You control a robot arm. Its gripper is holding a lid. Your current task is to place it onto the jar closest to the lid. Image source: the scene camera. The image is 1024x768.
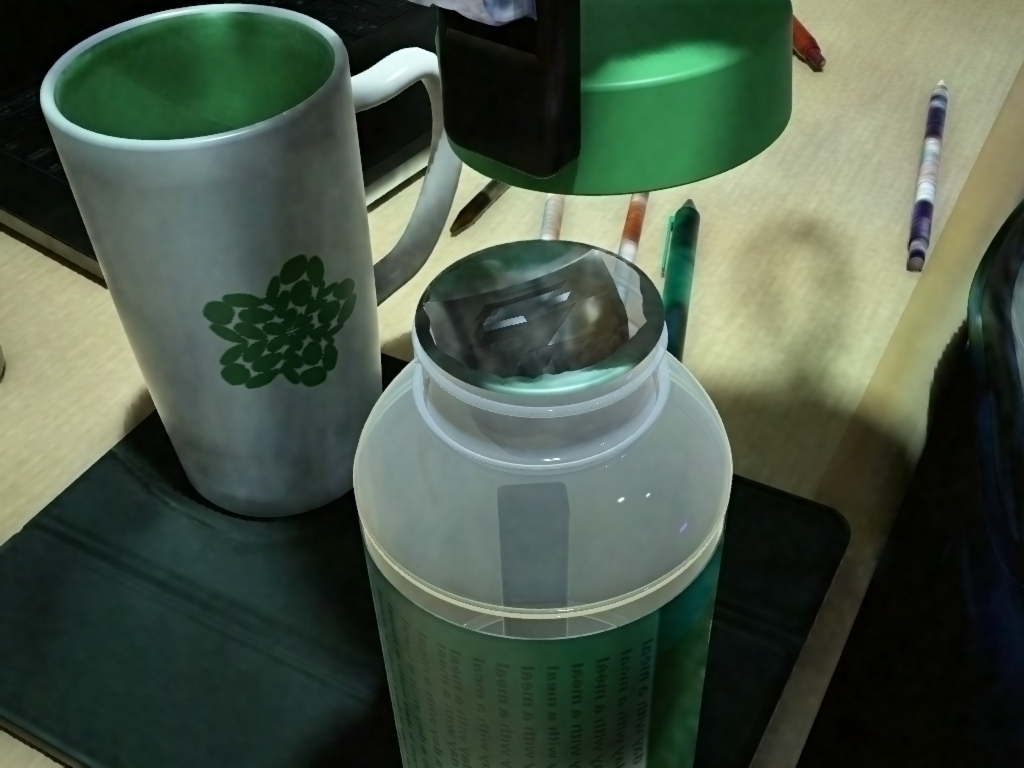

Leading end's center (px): [616, 112]
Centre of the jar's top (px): [539, 307]
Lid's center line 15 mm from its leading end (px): [611, 30]
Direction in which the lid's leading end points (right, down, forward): [0.10, 0.79, 0.61]
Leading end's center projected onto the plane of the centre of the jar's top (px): [612, 283]

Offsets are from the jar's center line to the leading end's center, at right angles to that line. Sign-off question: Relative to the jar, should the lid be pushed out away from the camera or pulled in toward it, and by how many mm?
In toward the camera, 8 mm

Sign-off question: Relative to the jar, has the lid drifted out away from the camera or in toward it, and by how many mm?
Out away from the camera, 8 mm

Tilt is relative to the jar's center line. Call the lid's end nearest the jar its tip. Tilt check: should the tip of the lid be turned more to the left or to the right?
left

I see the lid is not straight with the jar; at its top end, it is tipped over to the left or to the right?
It is tipped to the left.

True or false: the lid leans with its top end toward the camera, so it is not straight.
False

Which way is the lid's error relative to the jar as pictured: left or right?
Right

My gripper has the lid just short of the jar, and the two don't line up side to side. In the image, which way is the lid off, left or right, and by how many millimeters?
Right, 14 mm
